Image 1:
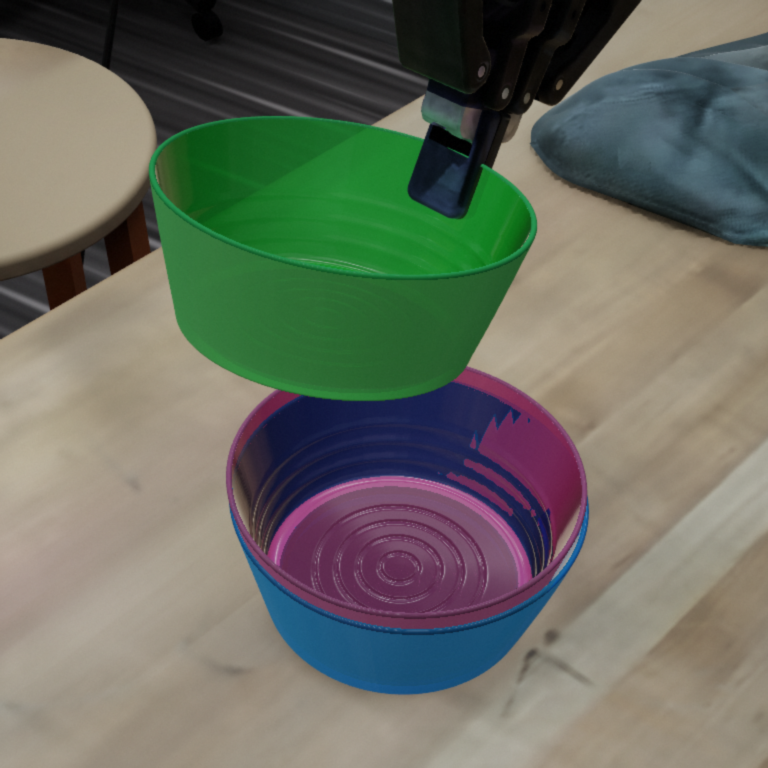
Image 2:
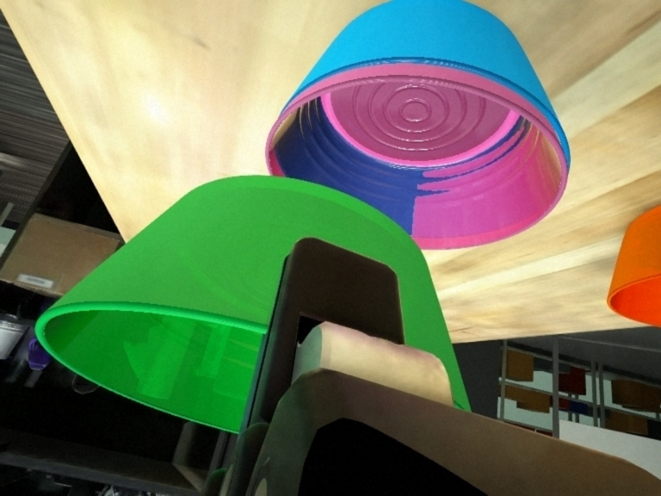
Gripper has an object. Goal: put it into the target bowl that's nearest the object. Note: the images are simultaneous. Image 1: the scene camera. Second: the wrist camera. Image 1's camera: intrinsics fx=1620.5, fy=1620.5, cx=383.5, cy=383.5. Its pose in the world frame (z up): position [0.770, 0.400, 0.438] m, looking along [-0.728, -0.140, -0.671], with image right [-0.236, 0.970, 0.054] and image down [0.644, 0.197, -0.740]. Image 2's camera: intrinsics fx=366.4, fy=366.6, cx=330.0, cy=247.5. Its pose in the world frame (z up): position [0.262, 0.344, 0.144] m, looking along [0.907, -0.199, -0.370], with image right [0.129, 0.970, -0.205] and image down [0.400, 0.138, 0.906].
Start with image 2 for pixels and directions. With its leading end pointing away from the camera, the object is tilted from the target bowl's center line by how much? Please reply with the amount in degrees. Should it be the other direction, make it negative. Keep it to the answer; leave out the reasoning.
14.7

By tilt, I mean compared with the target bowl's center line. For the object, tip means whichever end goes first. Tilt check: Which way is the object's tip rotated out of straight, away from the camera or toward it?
The tip is rotated 14.7° away from the camera.

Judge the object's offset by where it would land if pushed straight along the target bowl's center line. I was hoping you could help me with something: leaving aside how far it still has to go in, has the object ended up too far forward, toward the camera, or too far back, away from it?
forward

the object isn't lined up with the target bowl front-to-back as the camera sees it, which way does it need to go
back, away from the camera

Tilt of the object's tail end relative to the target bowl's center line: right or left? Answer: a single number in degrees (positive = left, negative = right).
-1.0

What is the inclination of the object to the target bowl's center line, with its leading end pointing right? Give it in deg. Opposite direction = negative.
-1.0

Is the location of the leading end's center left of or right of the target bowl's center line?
left

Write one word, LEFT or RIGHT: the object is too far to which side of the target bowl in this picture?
LEFT
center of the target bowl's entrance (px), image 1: (406,475)
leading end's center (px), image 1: (323,331)
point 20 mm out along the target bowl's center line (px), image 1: (410,431)
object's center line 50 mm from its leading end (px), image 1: (347,187)
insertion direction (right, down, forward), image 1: [-0.05, 0.74, 0.67]
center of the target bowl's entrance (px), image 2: (401,192)
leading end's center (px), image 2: (298,268)
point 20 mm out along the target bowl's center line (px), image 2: (394,233)
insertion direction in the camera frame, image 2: [0.21, -0.91, 0.37]
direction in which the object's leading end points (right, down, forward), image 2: [0.17, -0.79, 0.59]
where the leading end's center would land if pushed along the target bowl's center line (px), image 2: (323,169)
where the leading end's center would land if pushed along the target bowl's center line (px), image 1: (319,432)
